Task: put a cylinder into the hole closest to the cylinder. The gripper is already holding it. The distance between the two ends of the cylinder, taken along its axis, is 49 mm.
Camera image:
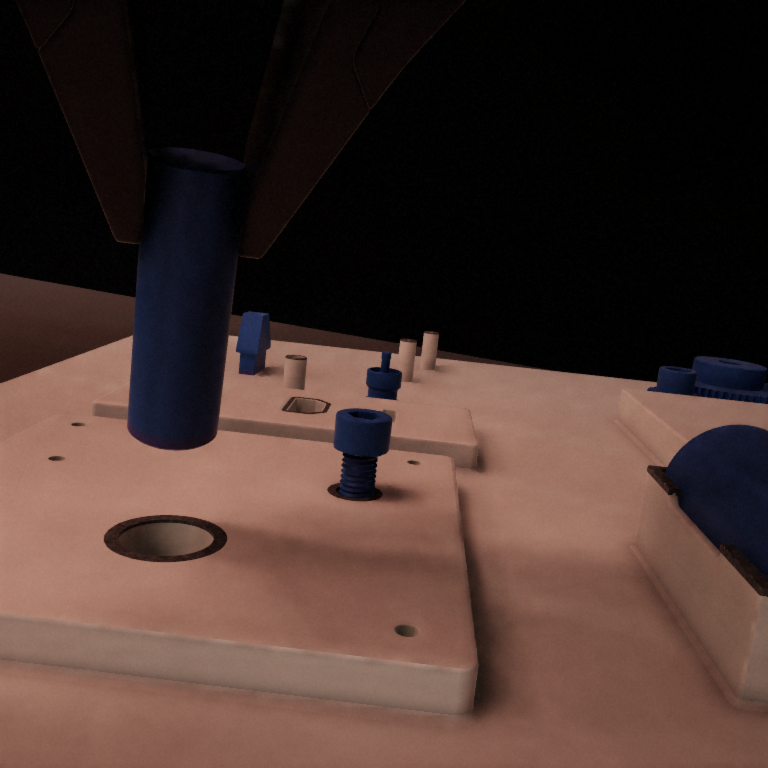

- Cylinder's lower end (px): x=172, y=429
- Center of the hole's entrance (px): x=166, y=536
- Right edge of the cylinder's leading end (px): x=217, y=432
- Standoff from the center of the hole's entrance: 20 mm
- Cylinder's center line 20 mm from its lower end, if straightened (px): x=178, y=321
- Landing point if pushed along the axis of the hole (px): x=167, y=532

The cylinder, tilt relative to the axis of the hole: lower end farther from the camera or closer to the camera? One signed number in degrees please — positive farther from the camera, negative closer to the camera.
13

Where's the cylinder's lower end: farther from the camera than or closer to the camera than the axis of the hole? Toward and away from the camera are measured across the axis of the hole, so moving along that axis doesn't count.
Farther

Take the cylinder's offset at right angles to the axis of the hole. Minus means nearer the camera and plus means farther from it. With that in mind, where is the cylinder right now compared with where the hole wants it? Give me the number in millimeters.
+2 mm

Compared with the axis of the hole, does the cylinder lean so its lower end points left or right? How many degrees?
2 degrees left

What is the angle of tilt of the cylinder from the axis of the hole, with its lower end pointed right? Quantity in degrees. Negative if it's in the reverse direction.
-2
